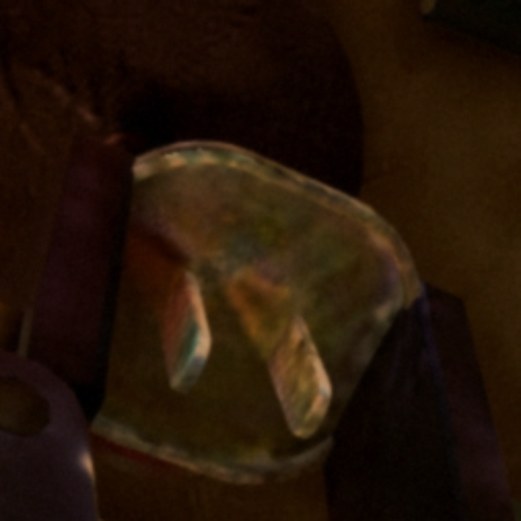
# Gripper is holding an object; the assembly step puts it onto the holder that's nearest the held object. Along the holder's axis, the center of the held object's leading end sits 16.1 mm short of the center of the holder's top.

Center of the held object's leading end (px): x=230, y=314
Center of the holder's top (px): x=176, y=373
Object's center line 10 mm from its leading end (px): x=242, y=355
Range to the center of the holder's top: 14.9 cm
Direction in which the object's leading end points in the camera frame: [-0.17, -0.39, 0.91]
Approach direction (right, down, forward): [-0.20, -0.39, 0.90]
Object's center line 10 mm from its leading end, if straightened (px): x=246, y=355
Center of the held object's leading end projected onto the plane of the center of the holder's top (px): x=208, y=259
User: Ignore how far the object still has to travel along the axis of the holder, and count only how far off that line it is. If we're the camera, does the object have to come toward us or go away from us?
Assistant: away from us
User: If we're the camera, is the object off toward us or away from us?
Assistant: toward us
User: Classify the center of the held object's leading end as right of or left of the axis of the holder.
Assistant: Right
